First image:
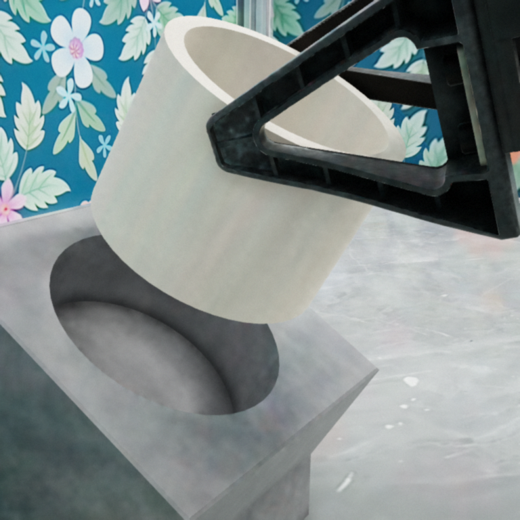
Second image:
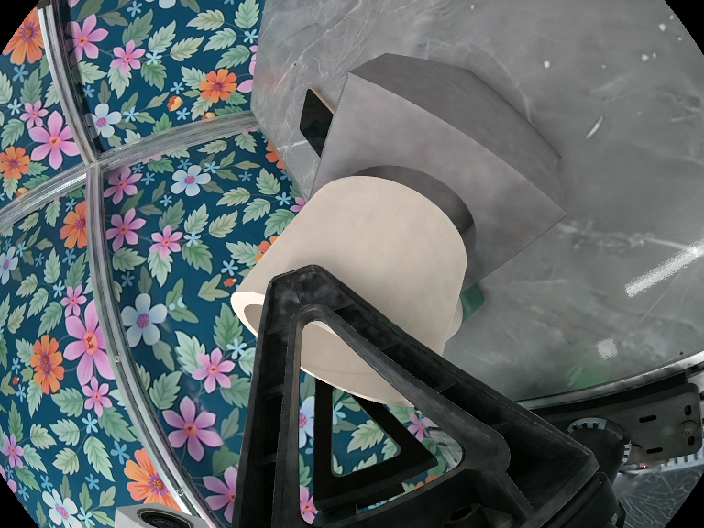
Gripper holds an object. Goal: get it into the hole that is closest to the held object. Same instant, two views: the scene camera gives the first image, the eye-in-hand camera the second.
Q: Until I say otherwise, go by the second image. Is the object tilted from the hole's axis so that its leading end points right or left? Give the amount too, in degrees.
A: right, 2°
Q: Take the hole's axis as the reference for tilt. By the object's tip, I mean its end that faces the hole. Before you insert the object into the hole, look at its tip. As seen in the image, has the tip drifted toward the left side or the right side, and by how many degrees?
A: The right side, 2 degrees
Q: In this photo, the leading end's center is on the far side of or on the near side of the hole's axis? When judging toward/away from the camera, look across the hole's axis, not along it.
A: near side
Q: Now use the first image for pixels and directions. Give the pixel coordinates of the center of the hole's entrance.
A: [170, 316]
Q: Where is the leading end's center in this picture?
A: [207, 239]
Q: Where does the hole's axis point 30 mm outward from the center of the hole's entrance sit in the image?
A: [210, 250]
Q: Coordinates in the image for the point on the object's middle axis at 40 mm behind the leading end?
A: [261, 138]
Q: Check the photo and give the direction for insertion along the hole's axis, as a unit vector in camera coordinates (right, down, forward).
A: [-0.48, 0.73, 0.49]
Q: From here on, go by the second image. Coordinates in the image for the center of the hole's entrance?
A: [401, 230]
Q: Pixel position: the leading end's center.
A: [381, 250]
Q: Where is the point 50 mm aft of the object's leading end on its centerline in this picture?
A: [332, 342]
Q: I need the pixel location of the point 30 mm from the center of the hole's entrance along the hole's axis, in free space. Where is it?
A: [383, 271]
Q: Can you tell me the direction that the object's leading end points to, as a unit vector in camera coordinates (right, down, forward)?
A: [0.43, -0.72, 0.55]
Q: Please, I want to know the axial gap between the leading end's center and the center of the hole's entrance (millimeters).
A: 26.3 mm
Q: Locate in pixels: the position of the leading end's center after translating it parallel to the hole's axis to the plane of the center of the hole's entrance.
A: [397, 214]
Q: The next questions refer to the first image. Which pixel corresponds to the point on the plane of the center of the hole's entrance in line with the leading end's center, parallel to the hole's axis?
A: [173, 296]
